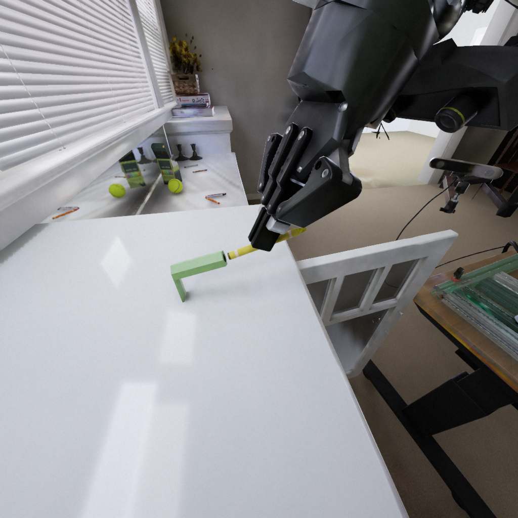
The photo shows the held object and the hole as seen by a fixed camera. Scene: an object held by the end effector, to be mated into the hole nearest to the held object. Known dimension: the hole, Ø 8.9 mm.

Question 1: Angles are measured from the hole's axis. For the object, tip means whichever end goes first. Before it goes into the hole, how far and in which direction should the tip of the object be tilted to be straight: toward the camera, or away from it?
5.9° away from the camera

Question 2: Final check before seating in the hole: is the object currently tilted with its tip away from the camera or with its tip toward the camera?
It is tilted with its tip 5.9° toward the camera.

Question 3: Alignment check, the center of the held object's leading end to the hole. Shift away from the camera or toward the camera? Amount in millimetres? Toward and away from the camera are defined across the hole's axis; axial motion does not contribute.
Hard to tell from this view: probably between 17.0 mm toward and 3.0 mm away. I'd look again from closer, or from another side.

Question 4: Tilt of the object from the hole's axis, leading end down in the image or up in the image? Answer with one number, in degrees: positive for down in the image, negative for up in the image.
4.6

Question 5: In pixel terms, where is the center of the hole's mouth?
[224, 258]

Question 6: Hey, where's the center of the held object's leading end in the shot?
[228, 256]

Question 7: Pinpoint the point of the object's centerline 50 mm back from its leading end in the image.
[273, 240]

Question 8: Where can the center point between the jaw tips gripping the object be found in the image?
[259, 244]

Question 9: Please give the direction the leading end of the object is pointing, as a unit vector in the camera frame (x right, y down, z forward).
[-0.94, 0.34, -0.04]

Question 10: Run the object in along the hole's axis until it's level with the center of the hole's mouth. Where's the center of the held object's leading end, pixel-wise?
[224, 257]

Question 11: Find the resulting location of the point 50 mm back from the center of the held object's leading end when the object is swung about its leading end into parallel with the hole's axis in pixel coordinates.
[275, 243]

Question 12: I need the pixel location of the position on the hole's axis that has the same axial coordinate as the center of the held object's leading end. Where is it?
[228, 256]
